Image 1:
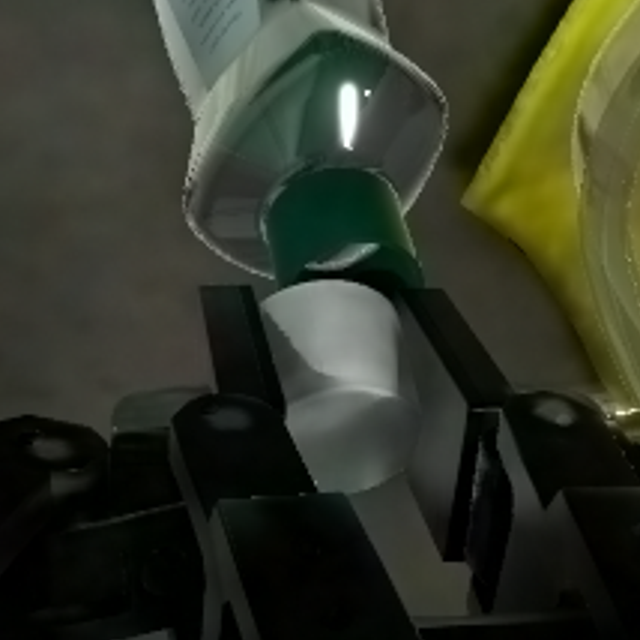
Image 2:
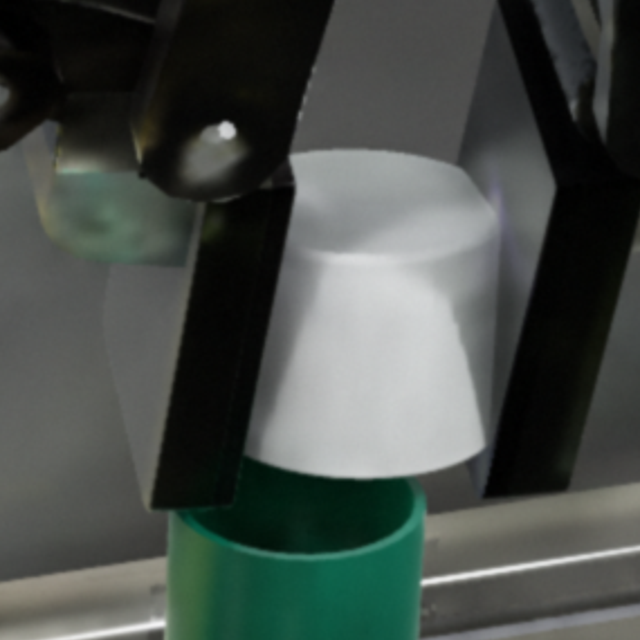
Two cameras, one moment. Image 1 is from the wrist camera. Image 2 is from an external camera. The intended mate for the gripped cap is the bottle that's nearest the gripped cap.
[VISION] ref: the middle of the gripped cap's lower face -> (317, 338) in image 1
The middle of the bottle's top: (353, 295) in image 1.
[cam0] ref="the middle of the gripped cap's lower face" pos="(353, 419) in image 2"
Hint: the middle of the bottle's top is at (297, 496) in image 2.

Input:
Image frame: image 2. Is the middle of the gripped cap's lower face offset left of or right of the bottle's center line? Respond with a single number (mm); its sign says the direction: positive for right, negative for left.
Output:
4.0
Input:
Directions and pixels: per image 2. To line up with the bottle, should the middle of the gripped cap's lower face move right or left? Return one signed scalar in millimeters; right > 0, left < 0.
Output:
-4.0
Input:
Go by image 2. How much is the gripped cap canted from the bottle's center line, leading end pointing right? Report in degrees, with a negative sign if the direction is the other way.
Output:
1
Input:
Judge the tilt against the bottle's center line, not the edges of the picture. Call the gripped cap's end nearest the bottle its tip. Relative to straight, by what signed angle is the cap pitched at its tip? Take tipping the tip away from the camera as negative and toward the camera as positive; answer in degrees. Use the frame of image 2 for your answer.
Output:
+4°
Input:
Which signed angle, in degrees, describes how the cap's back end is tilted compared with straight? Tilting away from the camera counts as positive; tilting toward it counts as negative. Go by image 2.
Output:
+4°
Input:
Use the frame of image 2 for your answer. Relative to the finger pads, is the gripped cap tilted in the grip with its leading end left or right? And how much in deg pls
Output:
0°
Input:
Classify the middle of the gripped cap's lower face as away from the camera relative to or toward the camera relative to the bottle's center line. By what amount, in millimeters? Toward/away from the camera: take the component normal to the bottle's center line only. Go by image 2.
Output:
5.1 mm away
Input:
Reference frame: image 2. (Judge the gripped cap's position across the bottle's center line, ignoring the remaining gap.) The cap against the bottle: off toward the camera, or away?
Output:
away
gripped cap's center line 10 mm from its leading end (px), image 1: (328, 395)
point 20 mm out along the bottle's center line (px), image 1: (381, 400)
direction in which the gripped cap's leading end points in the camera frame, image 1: [-0.04, -0.69, 0.72]
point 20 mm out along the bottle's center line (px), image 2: (308, 270)
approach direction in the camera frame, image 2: [-0.03, 0.88, 0.47]
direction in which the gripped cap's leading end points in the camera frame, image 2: [-0.02, 0.92, 0.40]
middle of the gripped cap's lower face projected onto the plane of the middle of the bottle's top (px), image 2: (350, 468)
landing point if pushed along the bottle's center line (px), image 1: (312, 317)
